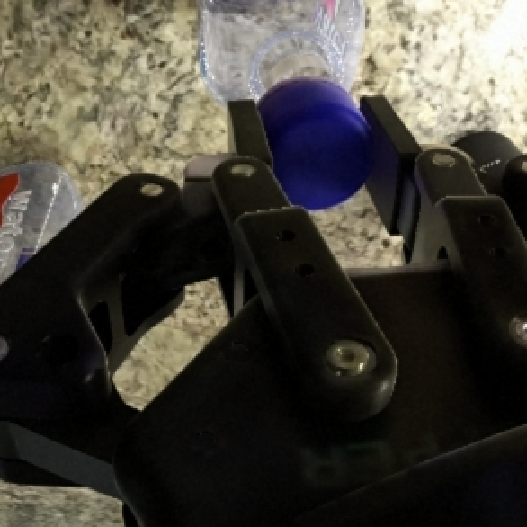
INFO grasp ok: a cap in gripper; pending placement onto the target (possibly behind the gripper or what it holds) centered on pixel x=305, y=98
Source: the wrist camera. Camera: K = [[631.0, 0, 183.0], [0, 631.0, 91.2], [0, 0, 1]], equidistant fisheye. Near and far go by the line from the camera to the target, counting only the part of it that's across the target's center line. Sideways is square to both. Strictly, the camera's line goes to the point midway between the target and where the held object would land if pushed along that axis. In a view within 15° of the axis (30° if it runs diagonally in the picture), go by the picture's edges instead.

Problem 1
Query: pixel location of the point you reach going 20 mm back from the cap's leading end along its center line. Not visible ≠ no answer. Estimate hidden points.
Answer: (317, 160)
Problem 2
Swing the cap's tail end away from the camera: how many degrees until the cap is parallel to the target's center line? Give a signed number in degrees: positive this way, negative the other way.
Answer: 4
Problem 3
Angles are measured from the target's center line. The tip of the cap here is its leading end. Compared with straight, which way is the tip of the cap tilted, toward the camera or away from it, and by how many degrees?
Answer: Away from the camera, 4°
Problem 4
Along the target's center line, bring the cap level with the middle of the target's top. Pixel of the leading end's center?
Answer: (290, 91)
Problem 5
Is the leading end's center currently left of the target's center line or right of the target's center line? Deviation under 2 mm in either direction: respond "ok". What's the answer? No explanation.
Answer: Left
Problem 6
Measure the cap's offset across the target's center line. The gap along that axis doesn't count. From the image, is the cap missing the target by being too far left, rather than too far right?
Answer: Yes
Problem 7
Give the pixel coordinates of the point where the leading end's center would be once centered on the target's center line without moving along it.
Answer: (320, 135)
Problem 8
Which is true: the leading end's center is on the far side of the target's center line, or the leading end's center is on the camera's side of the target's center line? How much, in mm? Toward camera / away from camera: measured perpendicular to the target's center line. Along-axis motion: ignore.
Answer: Camera's side, 4.2 mm
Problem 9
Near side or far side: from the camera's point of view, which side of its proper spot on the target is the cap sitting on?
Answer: Near side
